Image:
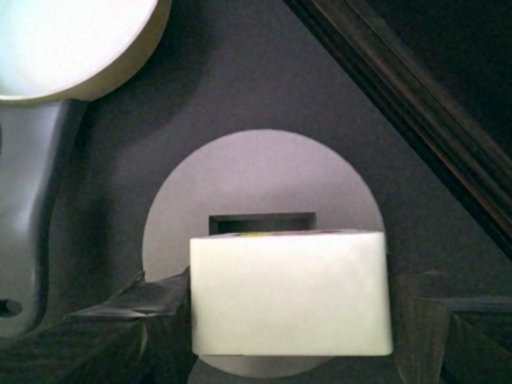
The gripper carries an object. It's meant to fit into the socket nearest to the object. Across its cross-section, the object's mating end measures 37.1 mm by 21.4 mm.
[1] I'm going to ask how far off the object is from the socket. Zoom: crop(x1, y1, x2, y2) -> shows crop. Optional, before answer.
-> crop(100, 104, 380, 384)
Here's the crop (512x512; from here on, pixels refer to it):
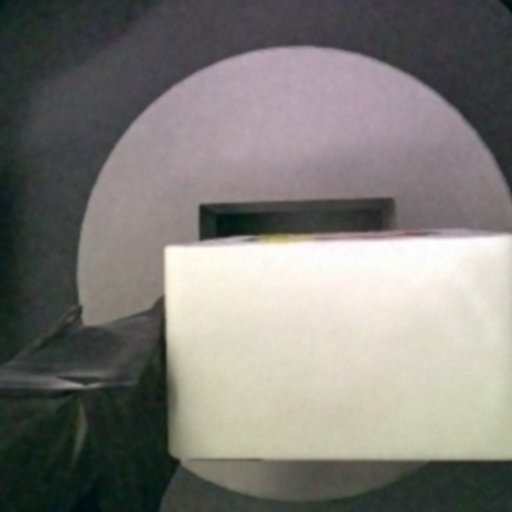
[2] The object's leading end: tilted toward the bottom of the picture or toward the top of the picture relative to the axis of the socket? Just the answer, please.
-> Up
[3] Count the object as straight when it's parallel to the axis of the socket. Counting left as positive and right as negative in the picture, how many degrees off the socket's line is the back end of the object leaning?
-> 5°
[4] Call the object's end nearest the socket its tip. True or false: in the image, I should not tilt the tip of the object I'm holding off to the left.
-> False
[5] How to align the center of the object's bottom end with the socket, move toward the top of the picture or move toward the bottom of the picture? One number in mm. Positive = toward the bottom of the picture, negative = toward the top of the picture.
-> -6.3
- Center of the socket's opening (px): [298, 259]
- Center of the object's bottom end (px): [349, 297]
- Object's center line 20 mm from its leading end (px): [347, 319]
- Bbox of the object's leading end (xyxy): [235, 228, 470, 365]
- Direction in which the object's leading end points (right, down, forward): [0.12, 0.09, 0.99]
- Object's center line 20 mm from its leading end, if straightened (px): [360, 305]
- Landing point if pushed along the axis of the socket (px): [343, 292]
